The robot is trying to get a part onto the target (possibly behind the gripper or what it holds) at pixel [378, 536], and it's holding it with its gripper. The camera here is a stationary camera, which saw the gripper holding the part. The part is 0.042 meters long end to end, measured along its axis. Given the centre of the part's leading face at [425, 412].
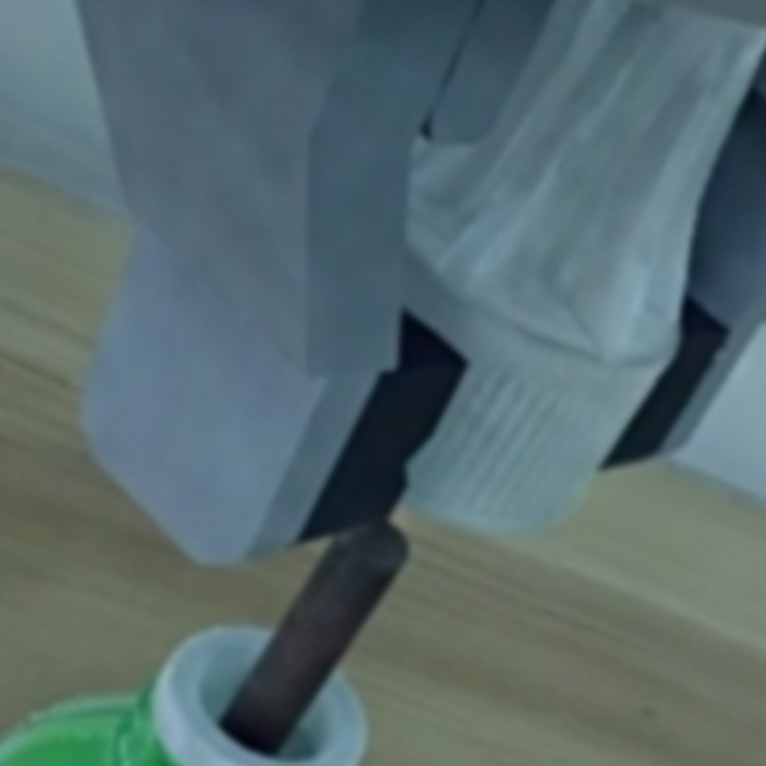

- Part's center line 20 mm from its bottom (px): [545, 216]
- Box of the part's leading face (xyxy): [256, 296, 578, 538]
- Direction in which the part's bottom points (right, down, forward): [-0.55, 0.68, 0.49]
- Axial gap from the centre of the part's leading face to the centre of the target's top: 18 mm
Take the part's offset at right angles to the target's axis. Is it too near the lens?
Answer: Yes
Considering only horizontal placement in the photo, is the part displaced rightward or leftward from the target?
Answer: It's displaced leftward.
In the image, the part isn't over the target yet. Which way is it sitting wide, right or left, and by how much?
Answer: Left, 2 mm
